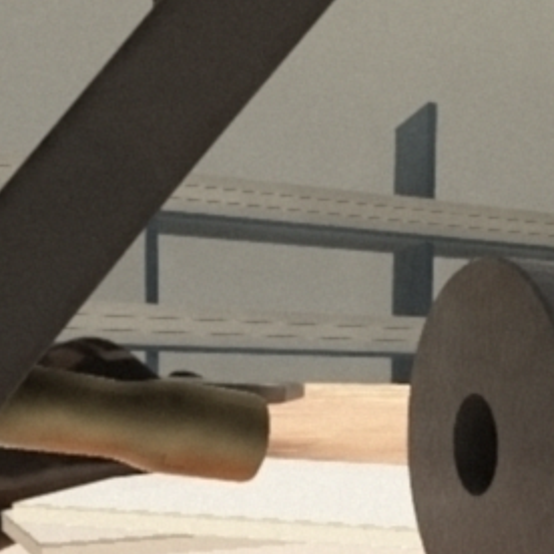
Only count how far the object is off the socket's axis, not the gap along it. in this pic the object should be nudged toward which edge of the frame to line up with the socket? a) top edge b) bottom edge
b
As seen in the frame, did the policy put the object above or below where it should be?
Above
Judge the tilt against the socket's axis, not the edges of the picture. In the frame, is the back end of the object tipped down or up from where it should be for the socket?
up
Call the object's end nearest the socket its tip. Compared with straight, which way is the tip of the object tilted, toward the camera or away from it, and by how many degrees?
Away from the camera, 9°
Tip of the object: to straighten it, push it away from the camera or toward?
Toward
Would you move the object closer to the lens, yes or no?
Yes
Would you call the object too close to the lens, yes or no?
No
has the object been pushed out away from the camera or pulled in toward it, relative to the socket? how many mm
pushed out away from the camera, 6.0 mm
